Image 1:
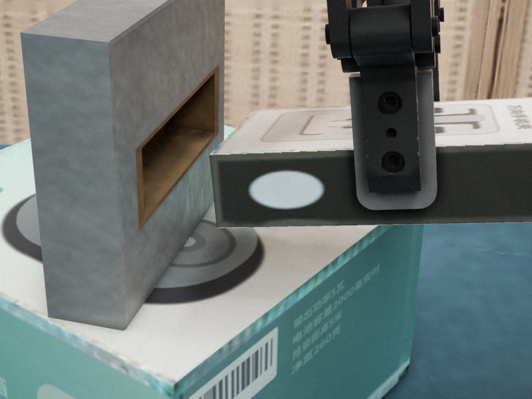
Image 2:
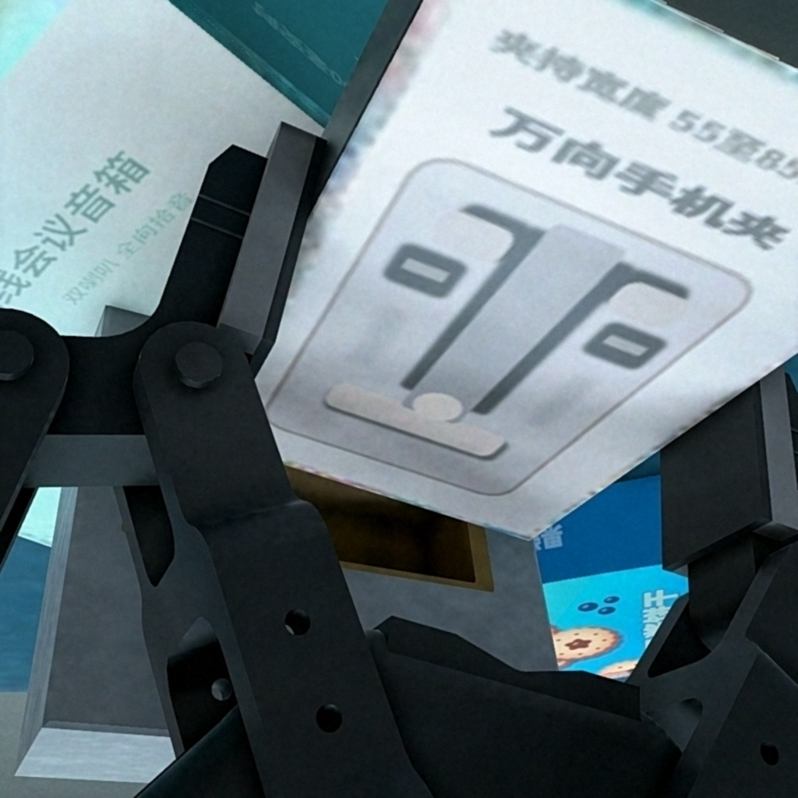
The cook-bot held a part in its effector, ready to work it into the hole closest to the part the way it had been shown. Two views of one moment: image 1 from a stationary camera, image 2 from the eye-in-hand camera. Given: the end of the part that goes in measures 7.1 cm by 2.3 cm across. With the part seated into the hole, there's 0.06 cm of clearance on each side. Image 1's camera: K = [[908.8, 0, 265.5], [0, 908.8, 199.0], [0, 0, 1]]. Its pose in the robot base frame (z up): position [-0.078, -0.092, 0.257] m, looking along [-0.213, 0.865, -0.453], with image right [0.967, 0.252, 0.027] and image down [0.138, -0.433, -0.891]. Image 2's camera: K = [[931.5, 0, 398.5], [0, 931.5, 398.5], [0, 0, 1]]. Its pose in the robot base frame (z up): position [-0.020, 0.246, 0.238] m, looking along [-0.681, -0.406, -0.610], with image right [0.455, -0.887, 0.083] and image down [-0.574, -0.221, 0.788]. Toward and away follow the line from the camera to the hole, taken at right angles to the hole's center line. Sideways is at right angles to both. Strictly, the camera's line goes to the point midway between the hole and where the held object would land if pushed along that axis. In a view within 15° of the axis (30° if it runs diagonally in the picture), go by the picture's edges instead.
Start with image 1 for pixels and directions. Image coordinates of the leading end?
[236, 163]
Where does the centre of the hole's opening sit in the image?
[182, 140]
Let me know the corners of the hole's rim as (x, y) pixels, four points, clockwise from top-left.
[214, 72], [214, 133], [144, 219], [141, 148]
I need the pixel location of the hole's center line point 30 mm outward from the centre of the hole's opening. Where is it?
[268, 151]
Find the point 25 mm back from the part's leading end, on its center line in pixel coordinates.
[311, 160]
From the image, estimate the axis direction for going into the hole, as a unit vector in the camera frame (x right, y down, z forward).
[-0.97, -0.14, 0.21]
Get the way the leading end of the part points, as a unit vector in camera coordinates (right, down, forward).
[-0.98, 0.03, 0.19]
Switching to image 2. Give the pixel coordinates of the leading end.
[377, 442]
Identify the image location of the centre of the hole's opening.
[322, 506]
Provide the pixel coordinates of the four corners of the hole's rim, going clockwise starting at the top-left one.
[156, 424], [462, 489], [476, 583], [146, 528]
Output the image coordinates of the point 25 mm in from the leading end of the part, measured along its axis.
[426, 380]
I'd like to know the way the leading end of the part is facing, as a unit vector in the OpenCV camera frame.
[-0.37, 0.48, 0.80]
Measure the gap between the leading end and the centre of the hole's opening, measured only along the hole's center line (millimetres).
20
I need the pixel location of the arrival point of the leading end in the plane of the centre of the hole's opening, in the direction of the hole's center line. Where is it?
[336, 492]
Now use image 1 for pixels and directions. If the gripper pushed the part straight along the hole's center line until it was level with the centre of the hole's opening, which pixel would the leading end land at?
[179, 155]
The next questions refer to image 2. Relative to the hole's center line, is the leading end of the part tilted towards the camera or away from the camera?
away
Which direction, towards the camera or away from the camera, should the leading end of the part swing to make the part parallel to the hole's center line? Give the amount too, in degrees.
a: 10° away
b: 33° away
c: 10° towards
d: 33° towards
c
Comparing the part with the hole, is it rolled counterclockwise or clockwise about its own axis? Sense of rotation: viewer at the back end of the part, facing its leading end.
clockwise
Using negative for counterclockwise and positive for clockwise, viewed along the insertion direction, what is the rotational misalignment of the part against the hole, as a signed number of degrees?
+10°
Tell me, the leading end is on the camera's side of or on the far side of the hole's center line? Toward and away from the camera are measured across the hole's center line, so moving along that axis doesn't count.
far side
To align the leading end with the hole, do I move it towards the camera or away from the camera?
towards
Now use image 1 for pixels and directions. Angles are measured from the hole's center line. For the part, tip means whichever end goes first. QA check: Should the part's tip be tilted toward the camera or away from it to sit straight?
The tip should be tilted 2° away from the camera.
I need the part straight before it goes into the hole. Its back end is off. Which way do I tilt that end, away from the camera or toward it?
Toward the camera.
